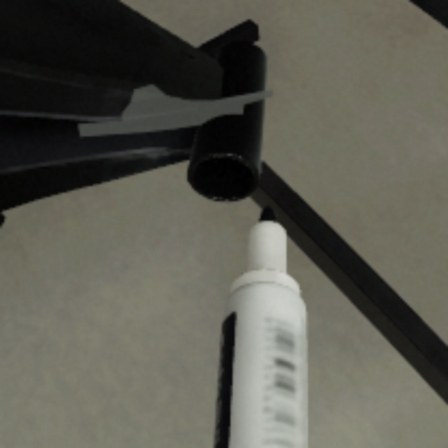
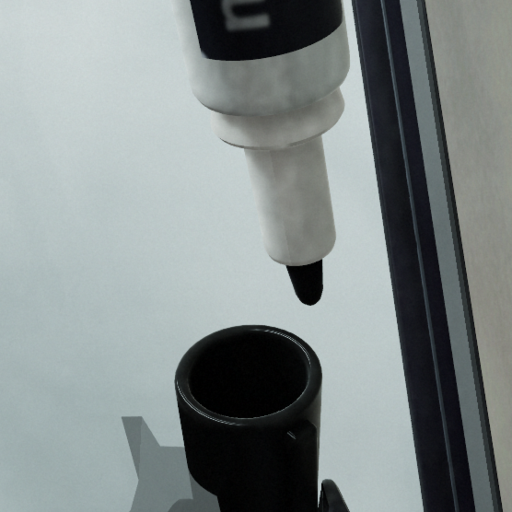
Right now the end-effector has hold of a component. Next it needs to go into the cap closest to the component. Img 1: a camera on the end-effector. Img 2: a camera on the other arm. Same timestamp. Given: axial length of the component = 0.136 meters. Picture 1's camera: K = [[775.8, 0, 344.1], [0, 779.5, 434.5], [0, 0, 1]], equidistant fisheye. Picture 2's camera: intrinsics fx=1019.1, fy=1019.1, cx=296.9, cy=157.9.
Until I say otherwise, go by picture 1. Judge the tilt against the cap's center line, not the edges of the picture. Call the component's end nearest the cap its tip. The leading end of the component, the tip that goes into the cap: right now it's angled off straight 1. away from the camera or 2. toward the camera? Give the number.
1
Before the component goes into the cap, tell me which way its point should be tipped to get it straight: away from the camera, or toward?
Toward
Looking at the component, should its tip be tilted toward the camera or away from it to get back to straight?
toward
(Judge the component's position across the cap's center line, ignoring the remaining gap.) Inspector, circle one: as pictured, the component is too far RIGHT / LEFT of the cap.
Right
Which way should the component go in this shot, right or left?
It should go left.
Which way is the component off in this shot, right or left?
It's off to the right.
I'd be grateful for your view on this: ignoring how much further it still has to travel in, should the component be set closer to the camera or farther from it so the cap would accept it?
closer
